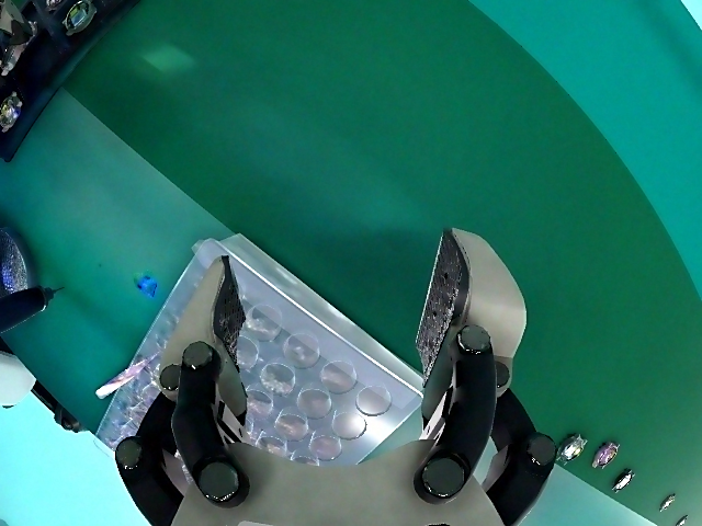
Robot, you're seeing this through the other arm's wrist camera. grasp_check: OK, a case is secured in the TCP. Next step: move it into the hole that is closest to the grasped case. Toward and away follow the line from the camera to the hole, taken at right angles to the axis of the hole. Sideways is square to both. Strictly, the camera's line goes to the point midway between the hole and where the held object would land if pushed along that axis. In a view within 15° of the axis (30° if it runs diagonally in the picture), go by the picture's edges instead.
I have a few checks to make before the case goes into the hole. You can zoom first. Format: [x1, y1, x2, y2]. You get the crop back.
[0, 10, 120, 130]
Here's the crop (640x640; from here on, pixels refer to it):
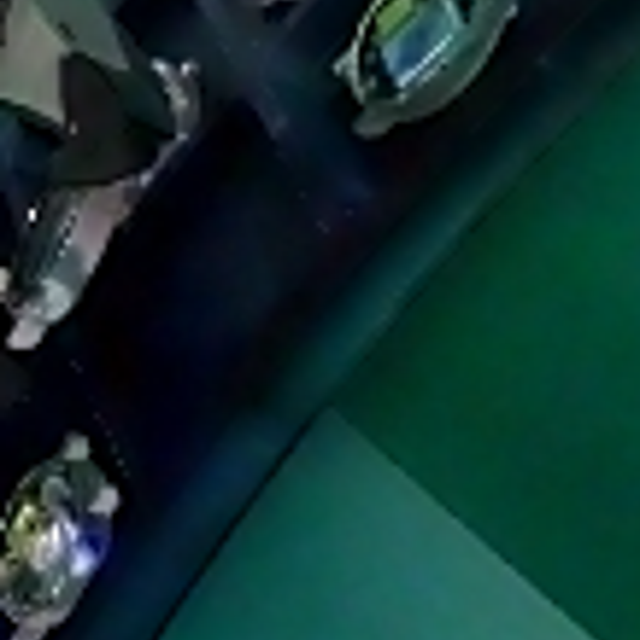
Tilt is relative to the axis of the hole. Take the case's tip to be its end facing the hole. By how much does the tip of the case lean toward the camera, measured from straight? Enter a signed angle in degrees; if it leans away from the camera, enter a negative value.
16.7°
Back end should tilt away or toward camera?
toward
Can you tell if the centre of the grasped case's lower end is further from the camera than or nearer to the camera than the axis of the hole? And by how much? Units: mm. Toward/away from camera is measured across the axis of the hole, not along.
Hard to tell from this view: probably between 3 mm nearer and 7 mm further. I'd look again from closer, or from another side.
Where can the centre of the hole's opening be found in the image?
[192, 278]
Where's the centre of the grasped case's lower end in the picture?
[87, 238]
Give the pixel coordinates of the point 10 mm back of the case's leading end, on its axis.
[47, 224]
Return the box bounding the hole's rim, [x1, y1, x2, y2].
[72, 85, 331, 483]
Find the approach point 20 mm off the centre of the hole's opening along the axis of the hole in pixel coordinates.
[127, 254]
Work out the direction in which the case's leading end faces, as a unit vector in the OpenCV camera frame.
[0.22, -0.04, 0.97]
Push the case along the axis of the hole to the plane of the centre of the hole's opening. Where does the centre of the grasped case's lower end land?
[192, 277]
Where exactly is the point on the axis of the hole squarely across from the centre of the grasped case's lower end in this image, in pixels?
[87, 239]
